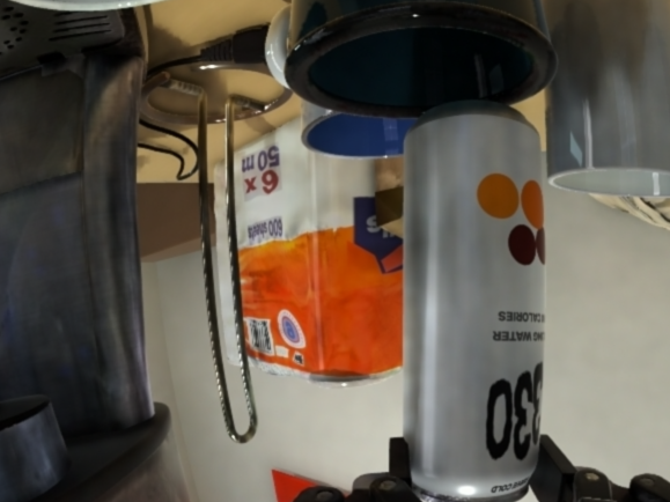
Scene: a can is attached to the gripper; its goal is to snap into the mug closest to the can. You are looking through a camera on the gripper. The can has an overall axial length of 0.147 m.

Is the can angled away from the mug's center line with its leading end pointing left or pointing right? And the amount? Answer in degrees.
Right, 1°

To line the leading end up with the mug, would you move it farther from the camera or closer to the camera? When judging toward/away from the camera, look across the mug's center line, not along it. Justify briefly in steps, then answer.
Leading end at (471,125), mug at (419,78)
Gap along the axis ≈ 17.7 mm
Pushed straight in, it lands at (468,87)
Its miss has a component of 10.6 px farther from the camera
Scale that way ≈ 0.92 px/mm
Offset = 10.6 / 0.92 = 11.5 mm
So: Closer

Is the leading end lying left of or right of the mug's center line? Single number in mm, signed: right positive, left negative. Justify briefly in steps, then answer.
Leading end at (471,125), mug at (419,78)
Gap along the axis ≈ 17.7 mm
Pushed straight in, it lands at (468,87)
Its miss has a component of 48.2 px right
Scale that way ≈ 2.54 px/mm
Offset = 48.2 / 2.54 = 19.0 mm
So: 19.0

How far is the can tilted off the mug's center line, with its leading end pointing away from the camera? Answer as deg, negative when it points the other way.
9

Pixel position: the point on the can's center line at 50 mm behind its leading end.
(476,241)
